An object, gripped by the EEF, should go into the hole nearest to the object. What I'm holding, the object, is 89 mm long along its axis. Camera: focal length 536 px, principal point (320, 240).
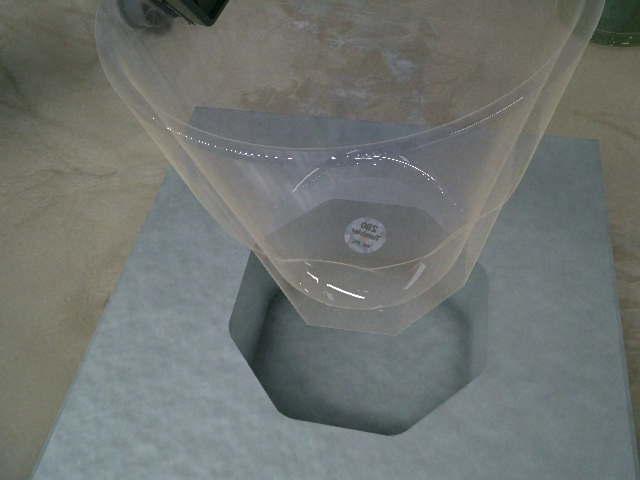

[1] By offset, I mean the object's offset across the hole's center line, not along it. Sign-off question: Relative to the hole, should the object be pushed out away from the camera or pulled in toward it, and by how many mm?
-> In toward the camera, 20 mm
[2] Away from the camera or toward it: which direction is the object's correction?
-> Toward the camera.
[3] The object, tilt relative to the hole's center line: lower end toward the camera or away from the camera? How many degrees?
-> Away, 3 deg
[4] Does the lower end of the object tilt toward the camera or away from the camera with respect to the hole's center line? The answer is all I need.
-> Away
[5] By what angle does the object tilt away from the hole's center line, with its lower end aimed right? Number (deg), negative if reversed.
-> +3
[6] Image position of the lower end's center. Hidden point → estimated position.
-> (365, 240)
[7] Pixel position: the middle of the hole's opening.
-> (359, 301)
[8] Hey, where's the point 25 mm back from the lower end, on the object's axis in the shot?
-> (360, 192)
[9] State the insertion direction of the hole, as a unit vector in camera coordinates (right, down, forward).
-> [0.07, 0.55, 0.83]
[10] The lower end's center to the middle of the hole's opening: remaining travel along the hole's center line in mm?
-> 3 mm
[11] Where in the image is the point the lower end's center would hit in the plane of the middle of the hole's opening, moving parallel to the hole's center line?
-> (365, 244)
